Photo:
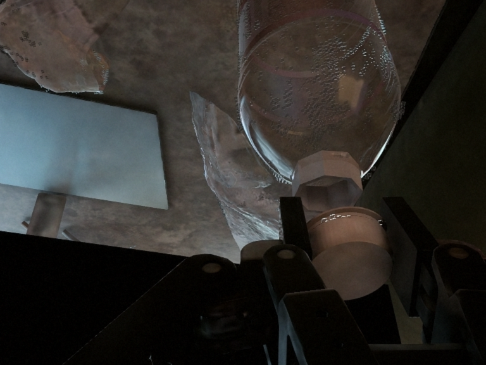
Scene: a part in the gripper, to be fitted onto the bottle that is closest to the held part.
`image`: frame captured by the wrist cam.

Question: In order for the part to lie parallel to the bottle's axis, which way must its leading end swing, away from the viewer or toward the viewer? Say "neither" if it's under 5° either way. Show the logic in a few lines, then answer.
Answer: Leading end at (341, 240)
10 mm back along its center line: (348, 263)
If it were straight, that would be at (345, 268)
The difference has a component of 3.6 px toward the viewer
At about 1.45 px/mm, that's 3.6 / 1.45 = 2.5 mm
Its tail end leans asin(2.5 / 10) = 14° that way, so its leading end points away from the viewer
=> Toward

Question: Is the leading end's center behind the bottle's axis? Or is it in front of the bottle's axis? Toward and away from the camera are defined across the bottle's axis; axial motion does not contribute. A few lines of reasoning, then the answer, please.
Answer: Leading end at (341, 240), bottle at (327, 195)
Gap along the axis ≈ 21.3 mm
Pushed straight on, it lands at (334, 187)
Its miss has a component of 7.4 px toward the viewer
Scale that way ≈ 1.61 px/mm
Offset = 7.4 / 1.61 = 4.6 mm
=> In front

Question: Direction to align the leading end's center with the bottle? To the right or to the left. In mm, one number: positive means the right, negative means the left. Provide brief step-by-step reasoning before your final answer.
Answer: Leading end at (341, 240), bottle at (327, 195)
Gap along the axis ≈ 21.3 mm
Pushed straight on, it lands at (334, 187)
Its miss has a component of 8.4 px to the right
Scale that way ≈ 2.86 px/mm
Offset = 8.4 / 2.86 = 2.9 mm
=> -2.9

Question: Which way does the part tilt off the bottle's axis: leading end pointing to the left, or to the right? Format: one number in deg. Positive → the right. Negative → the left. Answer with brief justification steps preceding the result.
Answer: Leading end at (341, 240)
10 mm back along its center line: (348, 263)
If it were straight, that would be at (345, 268)
The difference has a component of 3.8 px to the right
At about 3.26 px/mm, that's 3.8 / 3.26 = 1.2 mm
Its tail end leans asin(1.2 / 10) = 7° that way, so its leading end points to the left
=> -7

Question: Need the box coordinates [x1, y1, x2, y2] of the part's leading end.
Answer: [295, 205, 388, 271]
